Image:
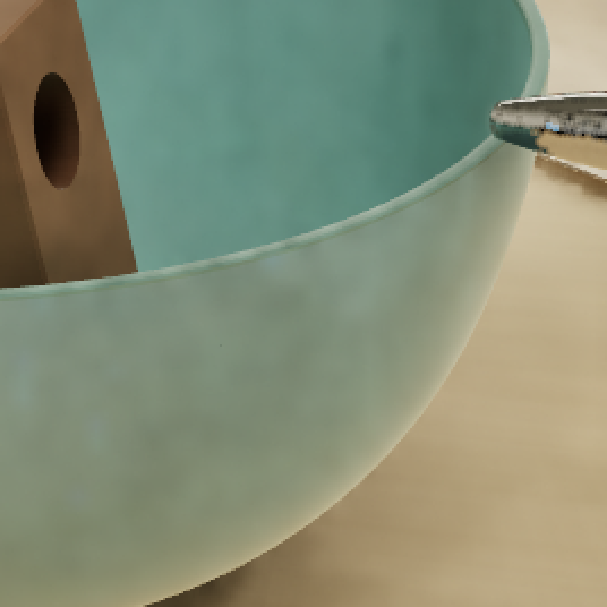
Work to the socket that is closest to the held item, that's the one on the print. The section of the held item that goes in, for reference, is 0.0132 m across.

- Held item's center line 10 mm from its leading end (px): [577, 127]
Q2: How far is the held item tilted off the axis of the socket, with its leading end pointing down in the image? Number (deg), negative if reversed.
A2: -11
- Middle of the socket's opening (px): [57, 131]
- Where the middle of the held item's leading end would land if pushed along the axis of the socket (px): [72, 158]
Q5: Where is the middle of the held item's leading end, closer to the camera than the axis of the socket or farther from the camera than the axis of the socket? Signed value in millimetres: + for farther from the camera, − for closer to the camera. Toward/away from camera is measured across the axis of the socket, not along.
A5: 4.1
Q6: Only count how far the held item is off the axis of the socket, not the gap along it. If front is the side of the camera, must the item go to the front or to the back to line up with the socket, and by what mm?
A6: To the front, 4.1 mm.
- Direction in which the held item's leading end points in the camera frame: [-0.91, -0.11, 0.40]
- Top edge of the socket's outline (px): [51, 72]
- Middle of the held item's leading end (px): [492, 118]
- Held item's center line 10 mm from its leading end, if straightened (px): [577, 111]
